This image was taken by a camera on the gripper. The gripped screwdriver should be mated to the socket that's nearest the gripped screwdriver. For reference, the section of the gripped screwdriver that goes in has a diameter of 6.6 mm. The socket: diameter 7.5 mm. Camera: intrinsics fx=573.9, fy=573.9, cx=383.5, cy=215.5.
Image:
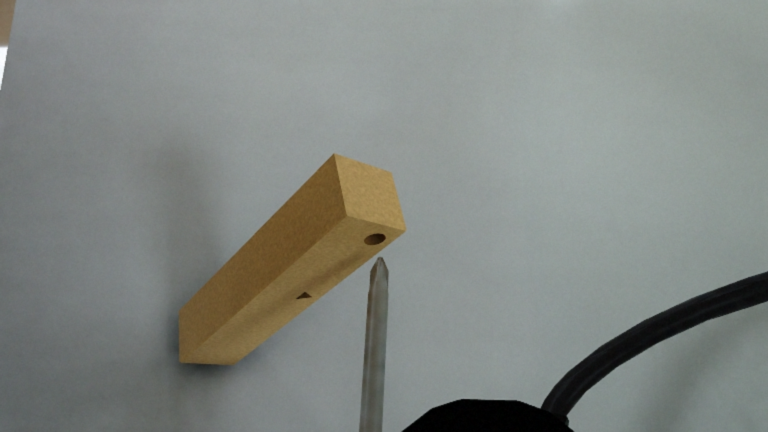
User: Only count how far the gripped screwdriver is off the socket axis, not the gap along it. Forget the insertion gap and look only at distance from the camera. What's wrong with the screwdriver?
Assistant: Too far from the camera.
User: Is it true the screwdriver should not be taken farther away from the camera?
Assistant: Yes
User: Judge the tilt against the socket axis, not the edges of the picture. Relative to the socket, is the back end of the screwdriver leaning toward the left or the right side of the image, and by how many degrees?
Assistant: Toward the left side, 14.5 degrees
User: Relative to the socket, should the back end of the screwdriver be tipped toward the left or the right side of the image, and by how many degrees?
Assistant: Toward the right side, 14.5 degrees
